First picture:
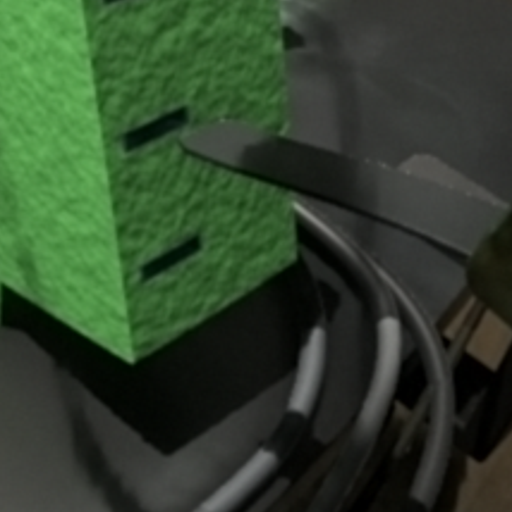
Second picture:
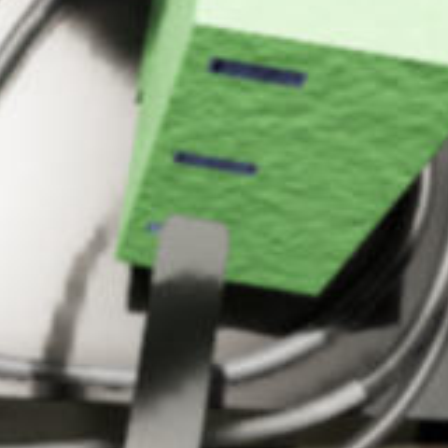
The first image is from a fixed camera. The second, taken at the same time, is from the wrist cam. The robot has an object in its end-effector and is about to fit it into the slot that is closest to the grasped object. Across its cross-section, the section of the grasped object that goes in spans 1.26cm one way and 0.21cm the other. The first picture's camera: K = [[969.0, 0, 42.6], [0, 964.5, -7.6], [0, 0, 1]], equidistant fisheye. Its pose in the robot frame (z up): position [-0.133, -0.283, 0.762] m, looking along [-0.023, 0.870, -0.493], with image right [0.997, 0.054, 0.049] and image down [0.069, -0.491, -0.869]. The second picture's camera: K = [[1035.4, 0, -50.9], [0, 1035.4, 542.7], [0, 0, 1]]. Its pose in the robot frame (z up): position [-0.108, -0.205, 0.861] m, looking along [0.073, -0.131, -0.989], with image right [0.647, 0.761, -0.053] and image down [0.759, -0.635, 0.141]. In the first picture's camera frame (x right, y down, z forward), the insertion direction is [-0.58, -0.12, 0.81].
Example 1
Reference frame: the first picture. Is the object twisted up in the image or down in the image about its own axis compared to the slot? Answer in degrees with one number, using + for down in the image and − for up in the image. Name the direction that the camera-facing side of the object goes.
-2
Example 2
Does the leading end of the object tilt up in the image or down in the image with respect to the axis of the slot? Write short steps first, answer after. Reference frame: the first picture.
Leading end at (200, 131)
50 mm back along its center line: (467, 235)
If it were straight, that would be at (468, 216)
The difference has a component of 18.6 px down in the image
At about 7.79 px/mm, that's 18.6 / 7.79 = 2.4 mm
Its back end leans asin(2.4 / 50) = 3° that way, so its leading end points up in the image
=> up
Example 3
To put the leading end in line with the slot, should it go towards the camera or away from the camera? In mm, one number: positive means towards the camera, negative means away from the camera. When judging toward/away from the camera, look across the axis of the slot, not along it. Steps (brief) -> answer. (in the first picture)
The first picture: leading end at (200, 131), slot at (156, 128)
The second picture: leading end at (197, 219), slot at (215, 163)
Let g be the gap along the axis, d the offset away from the first picture's camera, and s the offset downward in the first picture
s ≈ -1.9 mm
In the first picture it looks 6.8 mm out along the axis: 0.7 g + 0.71 d + 0.01 s = 6.8
In the second picture it looks -1.5 mm across the axis (right is positive): 0.73 d - 0.69 s = -1.5
Solving: g = 13.6 mm, d = -3.9 mm
=> -3.9
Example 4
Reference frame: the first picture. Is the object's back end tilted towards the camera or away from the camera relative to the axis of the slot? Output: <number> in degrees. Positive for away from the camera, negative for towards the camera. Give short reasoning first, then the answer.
If it were straight, the object would be seen about 47° from end-on
It's seen about 49° from end-on
Its back end leans 49 - 47 = 2° away from the camera, so its leading end points towards the camera
=> 2
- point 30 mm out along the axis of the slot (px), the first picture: (287, 172)
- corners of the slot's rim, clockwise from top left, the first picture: (124, 133), (184, 106), (186, 123), (127, 152)
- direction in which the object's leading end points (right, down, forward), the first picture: [-0.58, -0.18, 0.79]
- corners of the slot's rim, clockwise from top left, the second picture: (179, 151), (255, 164), (250, 174), (175, 162)
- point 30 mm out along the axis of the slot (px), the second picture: (191, 315)
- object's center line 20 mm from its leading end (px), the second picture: (180, 325)
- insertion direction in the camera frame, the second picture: [0.19, -0.97, 0.18]
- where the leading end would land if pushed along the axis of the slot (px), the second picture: (208, 150)
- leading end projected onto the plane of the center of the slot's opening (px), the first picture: (145, 113)
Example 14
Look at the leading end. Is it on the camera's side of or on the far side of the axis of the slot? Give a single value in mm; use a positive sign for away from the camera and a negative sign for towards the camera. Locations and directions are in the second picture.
-3.9
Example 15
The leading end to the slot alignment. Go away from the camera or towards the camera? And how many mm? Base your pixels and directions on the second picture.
3.9 mm away
